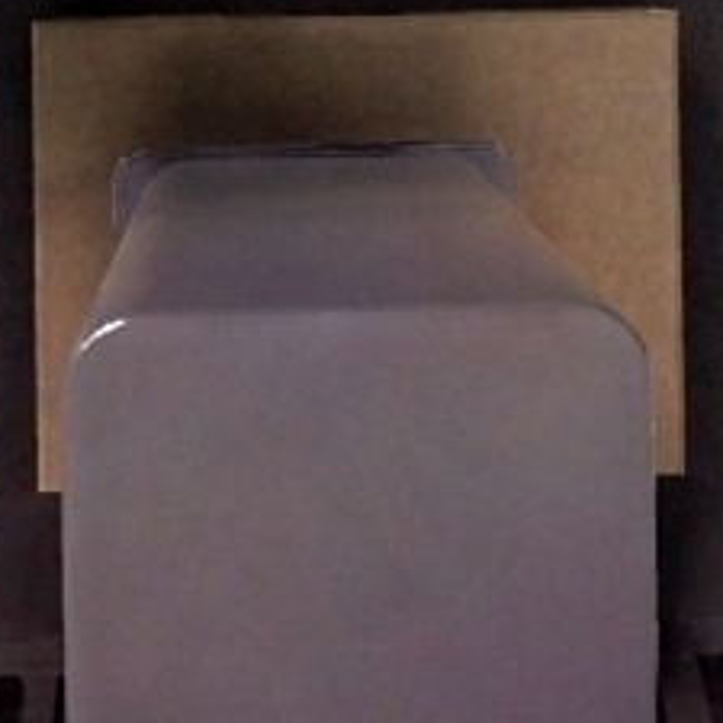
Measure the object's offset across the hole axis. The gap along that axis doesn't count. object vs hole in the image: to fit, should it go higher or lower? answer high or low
low
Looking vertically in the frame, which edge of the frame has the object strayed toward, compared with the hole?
The top edge
